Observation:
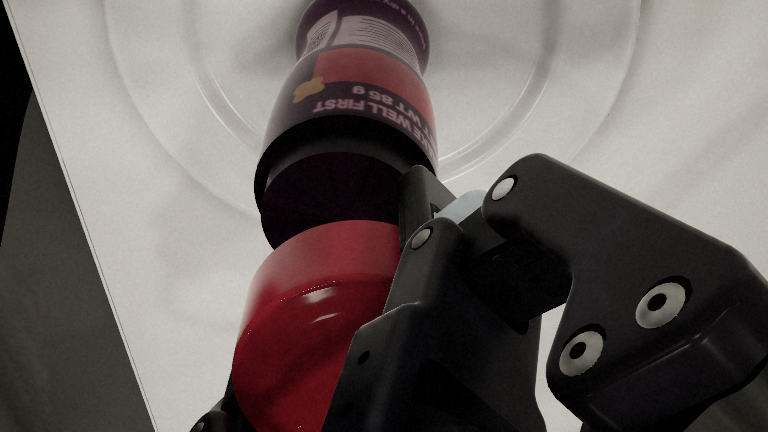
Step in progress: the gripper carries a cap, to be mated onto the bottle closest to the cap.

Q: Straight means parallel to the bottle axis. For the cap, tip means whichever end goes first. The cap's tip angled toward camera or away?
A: away
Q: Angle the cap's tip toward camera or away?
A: toward
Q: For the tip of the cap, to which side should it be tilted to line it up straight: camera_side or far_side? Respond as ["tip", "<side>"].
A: ["tip", "camera_side"]
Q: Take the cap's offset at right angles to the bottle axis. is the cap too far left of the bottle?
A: no
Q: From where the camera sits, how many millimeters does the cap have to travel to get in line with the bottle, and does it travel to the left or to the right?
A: 5.4 mm, to the left
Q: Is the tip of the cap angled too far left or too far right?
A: Too far left
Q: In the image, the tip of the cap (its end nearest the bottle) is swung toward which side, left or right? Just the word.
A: left
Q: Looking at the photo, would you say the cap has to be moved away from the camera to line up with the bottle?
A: No
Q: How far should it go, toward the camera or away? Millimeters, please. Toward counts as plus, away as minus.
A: +2.0 mm
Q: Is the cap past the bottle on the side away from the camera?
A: Yes
